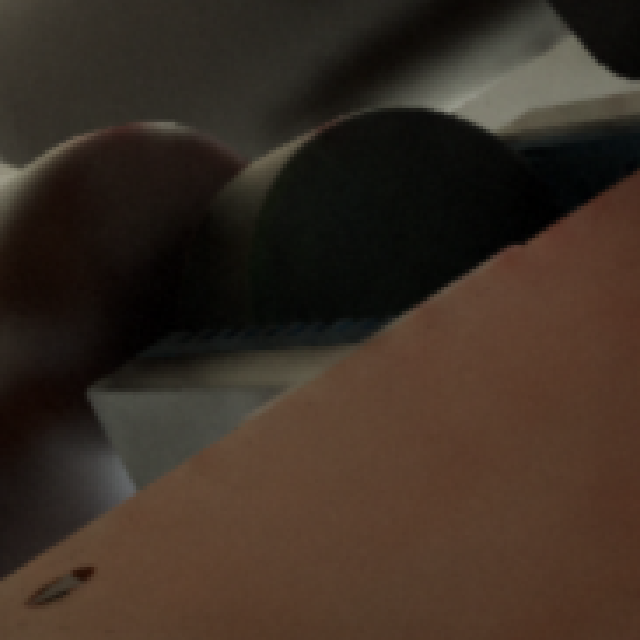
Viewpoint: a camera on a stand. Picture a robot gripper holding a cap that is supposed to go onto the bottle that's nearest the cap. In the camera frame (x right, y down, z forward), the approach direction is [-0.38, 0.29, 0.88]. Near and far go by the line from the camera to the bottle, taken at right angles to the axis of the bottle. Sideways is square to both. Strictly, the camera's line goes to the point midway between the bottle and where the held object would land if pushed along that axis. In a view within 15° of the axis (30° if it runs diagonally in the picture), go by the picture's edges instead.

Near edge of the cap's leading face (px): (202, 409)
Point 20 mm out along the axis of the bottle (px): (283, 191)
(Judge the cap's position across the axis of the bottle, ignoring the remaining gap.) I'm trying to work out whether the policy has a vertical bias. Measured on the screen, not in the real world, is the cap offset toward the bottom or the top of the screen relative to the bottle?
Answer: Bottom
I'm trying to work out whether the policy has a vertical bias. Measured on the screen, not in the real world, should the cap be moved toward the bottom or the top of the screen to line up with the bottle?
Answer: Top
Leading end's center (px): (344, 324)
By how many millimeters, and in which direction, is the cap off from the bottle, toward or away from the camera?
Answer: 8 mm away from the camera
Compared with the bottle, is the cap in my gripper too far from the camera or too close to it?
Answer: It's too far from the camera.
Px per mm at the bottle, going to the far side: 10.3
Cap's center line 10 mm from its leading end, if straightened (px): (398, 294)
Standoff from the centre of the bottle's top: 3 mm
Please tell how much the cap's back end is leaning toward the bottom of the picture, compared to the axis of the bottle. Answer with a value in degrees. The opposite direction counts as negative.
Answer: 3
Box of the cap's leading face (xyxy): [177, 142, 506, 509]
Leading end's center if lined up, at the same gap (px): (198, 245)
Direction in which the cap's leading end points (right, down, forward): [-0.39, 0.24, 0.89]
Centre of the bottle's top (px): (181, 255)
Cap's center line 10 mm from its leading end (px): (400, 301)
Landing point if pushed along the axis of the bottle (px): (326, 334)
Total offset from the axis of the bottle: 15 mm
